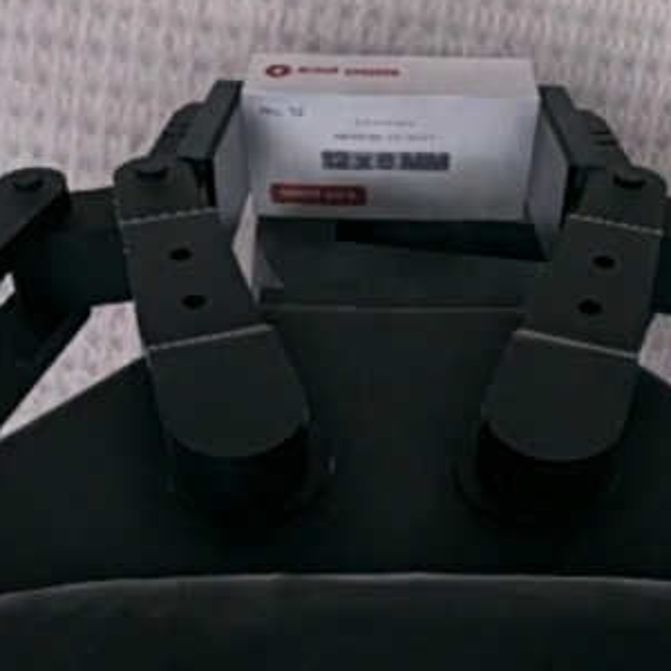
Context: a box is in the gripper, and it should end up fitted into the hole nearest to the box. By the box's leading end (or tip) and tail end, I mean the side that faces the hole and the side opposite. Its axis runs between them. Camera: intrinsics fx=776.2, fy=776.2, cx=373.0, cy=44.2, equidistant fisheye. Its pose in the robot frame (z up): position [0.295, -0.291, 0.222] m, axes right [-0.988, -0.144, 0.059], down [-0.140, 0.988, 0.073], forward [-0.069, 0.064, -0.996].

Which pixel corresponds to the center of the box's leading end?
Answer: (387, 196)

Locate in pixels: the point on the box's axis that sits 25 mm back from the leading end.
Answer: (390, 96)

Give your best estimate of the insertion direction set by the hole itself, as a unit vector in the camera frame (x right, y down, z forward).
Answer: [-0.15, 0.94, 0.31]

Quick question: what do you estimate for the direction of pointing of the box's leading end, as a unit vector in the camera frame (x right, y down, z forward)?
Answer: [-0.01, 0.88, 0.47]

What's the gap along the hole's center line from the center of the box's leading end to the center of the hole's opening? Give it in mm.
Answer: 8.1 mm

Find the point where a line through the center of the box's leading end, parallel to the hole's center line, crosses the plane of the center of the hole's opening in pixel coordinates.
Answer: (381, 229)

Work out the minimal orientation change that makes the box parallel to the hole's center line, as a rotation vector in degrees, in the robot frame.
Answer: [10, -2, -8]

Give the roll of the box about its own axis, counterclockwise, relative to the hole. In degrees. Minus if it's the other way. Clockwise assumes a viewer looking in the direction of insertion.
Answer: -1

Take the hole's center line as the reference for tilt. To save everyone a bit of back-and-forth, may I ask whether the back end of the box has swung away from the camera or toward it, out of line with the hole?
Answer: Toward

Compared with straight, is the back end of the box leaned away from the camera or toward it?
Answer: Toward the camera

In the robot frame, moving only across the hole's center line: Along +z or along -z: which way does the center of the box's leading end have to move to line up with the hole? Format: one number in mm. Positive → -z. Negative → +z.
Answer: 1.3

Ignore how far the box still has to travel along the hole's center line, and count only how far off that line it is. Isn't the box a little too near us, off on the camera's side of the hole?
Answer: Yes

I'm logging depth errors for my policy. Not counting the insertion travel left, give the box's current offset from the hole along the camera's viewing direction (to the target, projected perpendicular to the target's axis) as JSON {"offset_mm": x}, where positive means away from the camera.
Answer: {"offset_mm": -4.8}

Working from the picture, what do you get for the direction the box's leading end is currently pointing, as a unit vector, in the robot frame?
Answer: [-0.15, 0.90, -0.41]

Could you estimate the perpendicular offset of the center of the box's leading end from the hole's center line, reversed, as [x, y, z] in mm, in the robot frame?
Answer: [-18.5, -0.3, -1.3]
